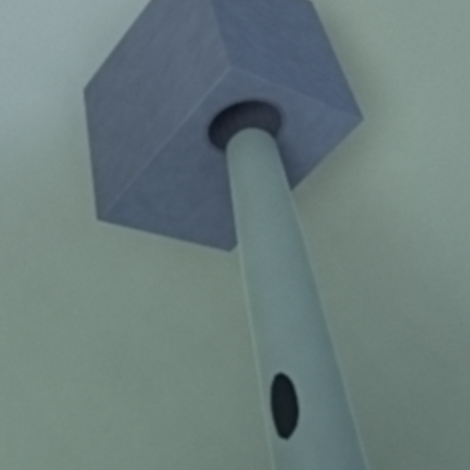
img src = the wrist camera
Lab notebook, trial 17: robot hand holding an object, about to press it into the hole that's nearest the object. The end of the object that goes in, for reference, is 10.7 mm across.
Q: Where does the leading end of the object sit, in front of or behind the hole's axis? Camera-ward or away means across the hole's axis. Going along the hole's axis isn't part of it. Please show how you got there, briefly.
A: Leading end at [250, 143], hole at [245, 127]
Gap along the axis ≈ 2.7 mm
Pushed straight in, it lands at [247, 133]
Its miss has a component of 6.8 px away from the viewer
Scale that way ≈ 3.24 px/mm
Offset = 6.8 / 3.24 = 2.1 mm
Final answer: Behind

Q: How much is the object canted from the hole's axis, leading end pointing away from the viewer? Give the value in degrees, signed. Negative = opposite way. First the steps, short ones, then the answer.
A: If it were straight, the object would be seen about 50° from end-on
It's seen about 37° from end-on
Its rear end leans 50 - 37 = 13° toward the viewer, so its leading end points away from the viewer
Final answer: 13

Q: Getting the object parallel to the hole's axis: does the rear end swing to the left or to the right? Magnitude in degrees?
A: 3° right

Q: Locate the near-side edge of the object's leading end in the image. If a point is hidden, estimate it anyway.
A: [244, 125]

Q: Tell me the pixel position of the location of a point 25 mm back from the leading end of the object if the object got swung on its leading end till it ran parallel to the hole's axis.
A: [280, 245]

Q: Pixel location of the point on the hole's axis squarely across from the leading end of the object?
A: [248, 137]
